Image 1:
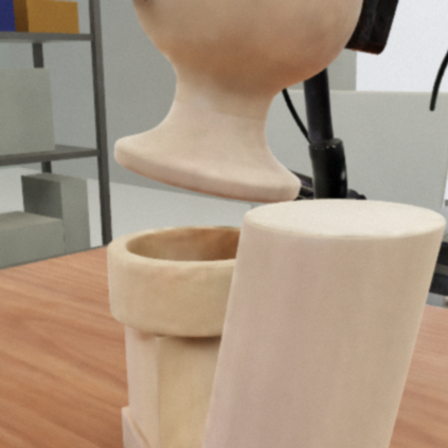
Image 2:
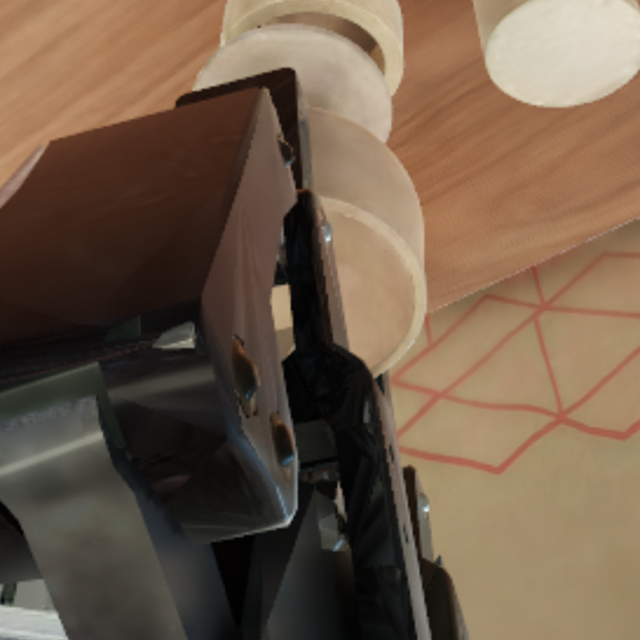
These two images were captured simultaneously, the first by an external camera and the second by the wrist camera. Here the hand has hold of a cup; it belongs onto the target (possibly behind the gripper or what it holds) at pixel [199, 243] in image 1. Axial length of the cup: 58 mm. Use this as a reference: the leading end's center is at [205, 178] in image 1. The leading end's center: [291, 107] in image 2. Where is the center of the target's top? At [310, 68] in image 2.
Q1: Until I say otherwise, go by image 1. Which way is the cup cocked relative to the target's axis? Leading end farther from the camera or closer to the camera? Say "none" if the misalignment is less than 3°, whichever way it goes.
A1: none

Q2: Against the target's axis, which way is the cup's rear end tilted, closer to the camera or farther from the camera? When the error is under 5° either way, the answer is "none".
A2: none

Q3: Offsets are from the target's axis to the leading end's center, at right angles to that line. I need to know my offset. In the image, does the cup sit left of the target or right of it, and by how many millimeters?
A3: Right of it, 2 mm

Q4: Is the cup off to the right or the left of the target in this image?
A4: The right

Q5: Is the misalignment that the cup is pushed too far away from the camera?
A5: Yes

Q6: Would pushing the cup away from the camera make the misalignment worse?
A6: Yes

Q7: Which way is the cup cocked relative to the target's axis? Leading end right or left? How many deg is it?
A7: left, 13°

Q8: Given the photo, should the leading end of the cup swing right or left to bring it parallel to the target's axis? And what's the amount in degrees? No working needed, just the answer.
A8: right, 13°
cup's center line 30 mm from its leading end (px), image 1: [235, 39]
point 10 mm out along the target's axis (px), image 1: [198, 198]
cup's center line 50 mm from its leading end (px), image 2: [285, 273]
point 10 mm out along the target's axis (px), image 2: [309, 101]
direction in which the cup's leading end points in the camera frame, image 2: [0.00, -0.54, 0.84]
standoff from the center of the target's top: 14 mm
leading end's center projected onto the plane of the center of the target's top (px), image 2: [293, 61]
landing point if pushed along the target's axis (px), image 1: [206, 239]

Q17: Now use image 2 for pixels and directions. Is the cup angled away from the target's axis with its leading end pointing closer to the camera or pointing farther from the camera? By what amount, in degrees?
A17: farther, 13°
